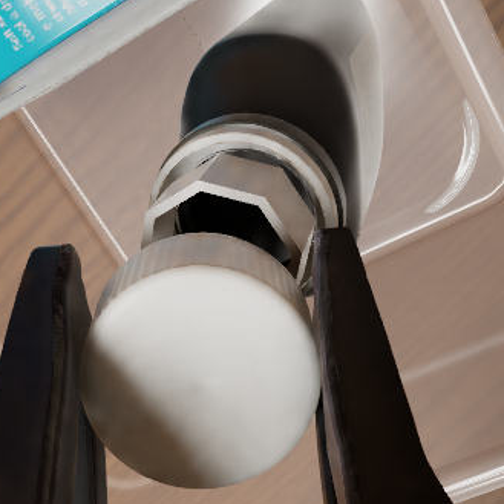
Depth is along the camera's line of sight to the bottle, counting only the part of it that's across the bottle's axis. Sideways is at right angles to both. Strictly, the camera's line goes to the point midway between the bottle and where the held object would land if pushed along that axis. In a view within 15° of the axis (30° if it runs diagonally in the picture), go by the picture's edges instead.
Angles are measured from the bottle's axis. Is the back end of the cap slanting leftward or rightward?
It slants rightward.
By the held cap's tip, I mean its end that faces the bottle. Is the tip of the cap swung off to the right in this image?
No.
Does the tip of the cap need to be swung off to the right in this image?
Yes.
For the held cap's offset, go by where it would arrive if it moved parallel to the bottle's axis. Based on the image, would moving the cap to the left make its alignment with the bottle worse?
No
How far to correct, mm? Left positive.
3.5 mm
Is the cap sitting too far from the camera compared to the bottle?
Yes
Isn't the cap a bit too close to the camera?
No
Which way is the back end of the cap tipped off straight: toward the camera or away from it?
The back end is tipped toward the camera.
